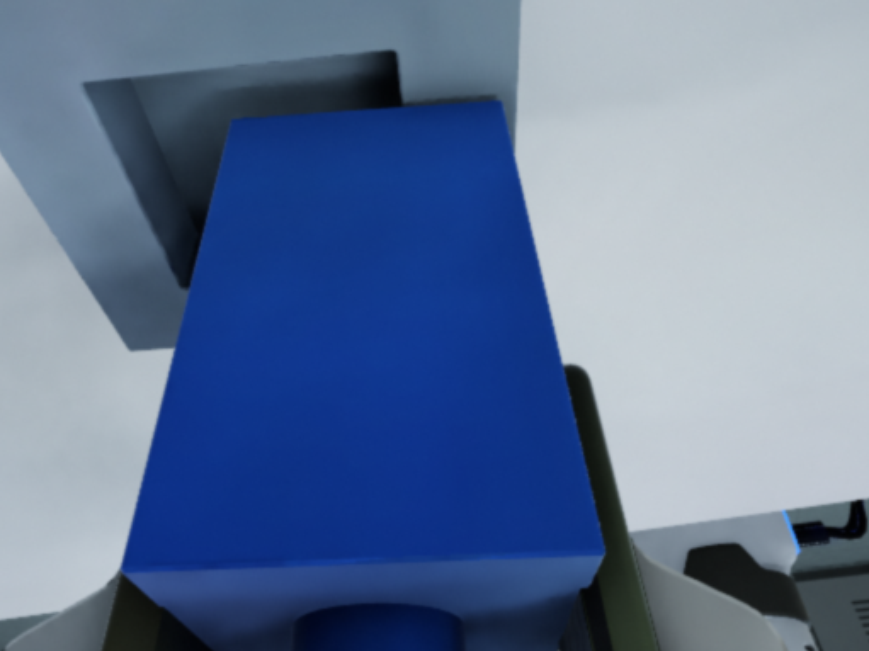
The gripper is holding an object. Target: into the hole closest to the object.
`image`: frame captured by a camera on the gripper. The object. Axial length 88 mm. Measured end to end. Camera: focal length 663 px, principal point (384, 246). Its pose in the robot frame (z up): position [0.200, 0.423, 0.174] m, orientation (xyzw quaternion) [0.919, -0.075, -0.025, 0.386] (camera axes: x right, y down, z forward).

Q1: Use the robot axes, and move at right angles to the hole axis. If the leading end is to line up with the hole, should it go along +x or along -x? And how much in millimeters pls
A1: -x, 18.5 mm
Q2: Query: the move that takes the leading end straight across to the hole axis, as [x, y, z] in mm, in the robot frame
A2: [-18.5, 6.0, 0.0]
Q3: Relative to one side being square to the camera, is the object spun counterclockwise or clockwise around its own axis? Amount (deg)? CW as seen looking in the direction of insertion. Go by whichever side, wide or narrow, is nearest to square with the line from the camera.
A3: Counterclockwise, 4.6°
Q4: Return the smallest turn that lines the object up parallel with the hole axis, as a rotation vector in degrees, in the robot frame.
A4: [-1, 0, 0]
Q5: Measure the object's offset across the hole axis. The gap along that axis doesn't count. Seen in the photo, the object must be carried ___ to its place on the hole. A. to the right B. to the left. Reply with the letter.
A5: B
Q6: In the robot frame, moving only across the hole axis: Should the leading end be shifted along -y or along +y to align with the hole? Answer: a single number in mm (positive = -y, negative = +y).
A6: -6.0
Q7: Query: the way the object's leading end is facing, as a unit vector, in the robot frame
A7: [0.00, 0.02, -1.00]
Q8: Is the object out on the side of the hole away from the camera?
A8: Yes
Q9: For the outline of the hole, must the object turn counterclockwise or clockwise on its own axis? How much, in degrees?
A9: Counterclockwise, 2.0°
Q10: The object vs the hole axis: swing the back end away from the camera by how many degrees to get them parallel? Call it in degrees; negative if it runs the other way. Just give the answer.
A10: -1.3
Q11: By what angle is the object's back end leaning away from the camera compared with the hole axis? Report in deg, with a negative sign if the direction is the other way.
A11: +1.3
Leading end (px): (376, 207)
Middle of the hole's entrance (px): (272, 189)
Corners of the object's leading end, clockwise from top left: (229, 117), (503, 98), (491, 278), (280, 289)
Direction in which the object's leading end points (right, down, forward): [-0.01, -0.73, 0.68]
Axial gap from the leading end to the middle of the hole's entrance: 1.9 mm
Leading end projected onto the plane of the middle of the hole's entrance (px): (376, 200)
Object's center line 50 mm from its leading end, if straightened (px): (377, 459)
